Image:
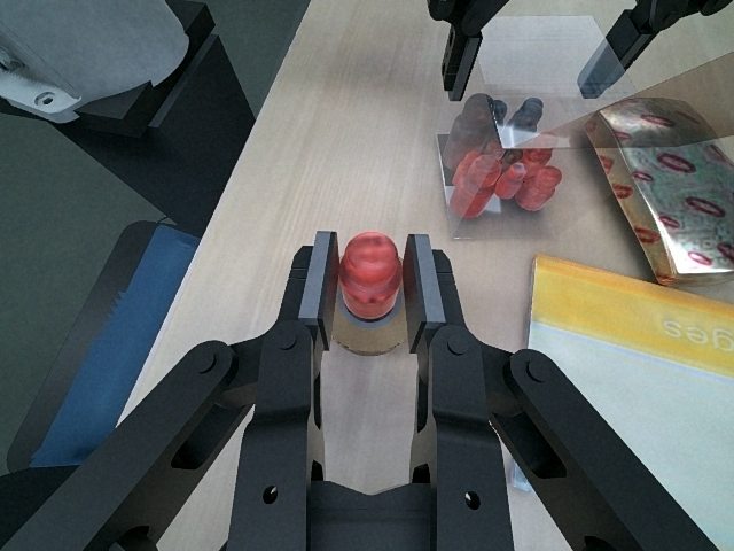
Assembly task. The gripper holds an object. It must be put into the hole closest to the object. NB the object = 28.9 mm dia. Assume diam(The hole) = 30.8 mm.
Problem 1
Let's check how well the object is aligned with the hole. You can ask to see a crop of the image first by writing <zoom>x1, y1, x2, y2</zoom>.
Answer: <zoom>300, 220, 450, 370</zoom>
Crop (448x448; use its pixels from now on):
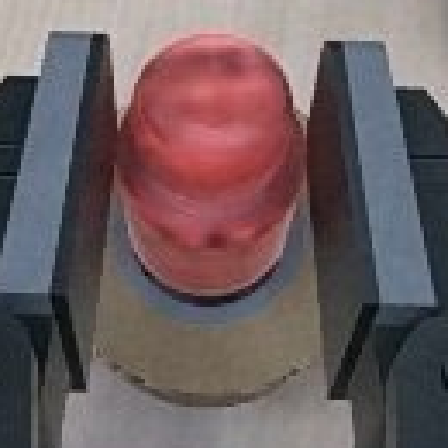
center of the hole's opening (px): (208, 229)
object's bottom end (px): (207, 218)
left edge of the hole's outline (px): (130, 227)
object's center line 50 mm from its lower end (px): (212, 102)
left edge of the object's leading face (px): (128, 216)
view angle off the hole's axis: 16 deg

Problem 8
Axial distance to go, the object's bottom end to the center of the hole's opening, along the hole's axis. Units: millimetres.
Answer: Unclear at this size: probably 10 to 27 mm. A closer look would settle it.
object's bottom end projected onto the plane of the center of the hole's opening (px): (207, 237)
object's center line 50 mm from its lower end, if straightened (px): (210, 104)

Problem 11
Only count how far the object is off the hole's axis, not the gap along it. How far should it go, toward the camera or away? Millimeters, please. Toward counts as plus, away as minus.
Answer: -2 mm

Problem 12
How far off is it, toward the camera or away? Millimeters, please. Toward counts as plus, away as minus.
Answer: +2 mm

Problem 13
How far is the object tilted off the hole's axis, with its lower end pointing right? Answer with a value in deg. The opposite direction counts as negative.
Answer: 0
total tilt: 0 deg
